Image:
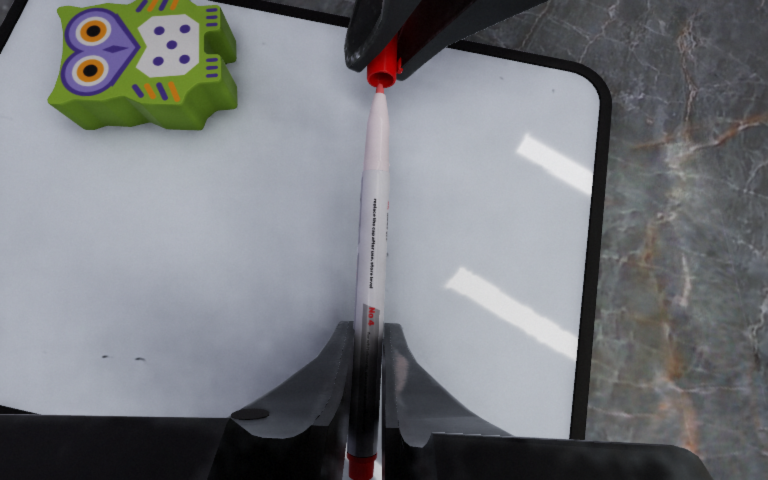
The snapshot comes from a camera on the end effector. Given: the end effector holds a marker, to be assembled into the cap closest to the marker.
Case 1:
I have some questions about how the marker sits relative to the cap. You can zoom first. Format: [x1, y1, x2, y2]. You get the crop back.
[320, 60, 430, 170]
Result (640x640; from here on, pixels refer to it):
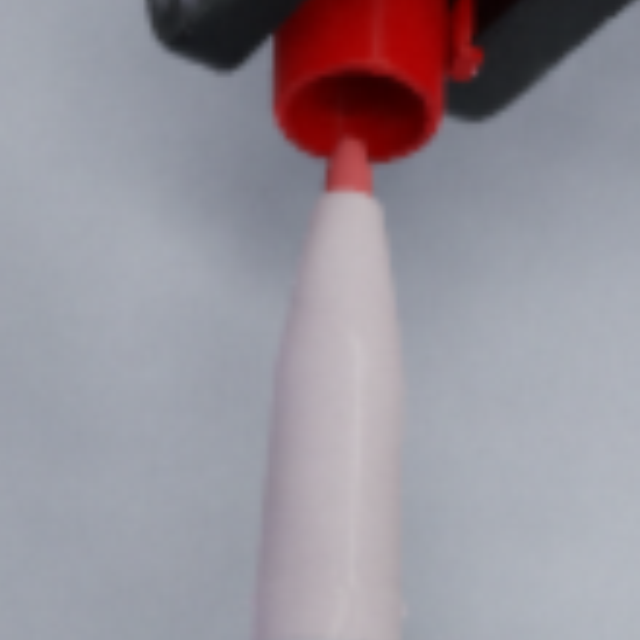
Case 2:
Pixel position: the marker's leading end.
(351, 139)
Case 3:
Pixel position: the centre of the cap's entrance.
(357, 116)
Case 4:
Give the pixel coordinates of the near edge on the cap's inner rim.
(358, 70)
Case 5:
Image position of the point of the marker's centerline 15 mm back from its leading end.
(340, 375)
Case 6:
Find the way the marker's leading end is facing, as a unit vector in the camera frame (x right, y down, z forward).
[0.05, -0.99, 0.10]
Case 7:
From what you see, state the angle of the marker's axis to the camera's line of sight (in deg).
63
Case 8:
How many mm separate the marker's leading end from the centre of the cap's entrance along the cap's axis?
1.6 mm
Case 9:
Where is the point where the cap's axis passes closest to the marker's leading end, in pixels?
(356, 139)
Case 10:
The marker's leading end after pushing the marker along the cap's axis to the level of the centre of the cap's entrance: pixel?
(352, 116)
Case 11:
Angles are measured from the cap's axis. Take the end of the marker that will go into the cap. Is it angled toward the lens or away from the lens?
Toward the lens
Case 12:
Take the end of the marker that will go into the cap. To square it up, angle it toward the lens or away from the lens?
Away from the lens
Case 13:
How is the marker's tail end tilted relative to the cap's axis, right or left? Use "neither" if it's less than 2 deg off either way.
neither
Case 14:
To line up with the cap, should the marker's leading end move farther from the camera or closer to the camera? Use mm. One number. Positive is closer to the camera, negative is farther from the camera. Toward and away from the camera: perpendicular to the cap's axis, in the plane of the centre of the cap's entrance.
0.1
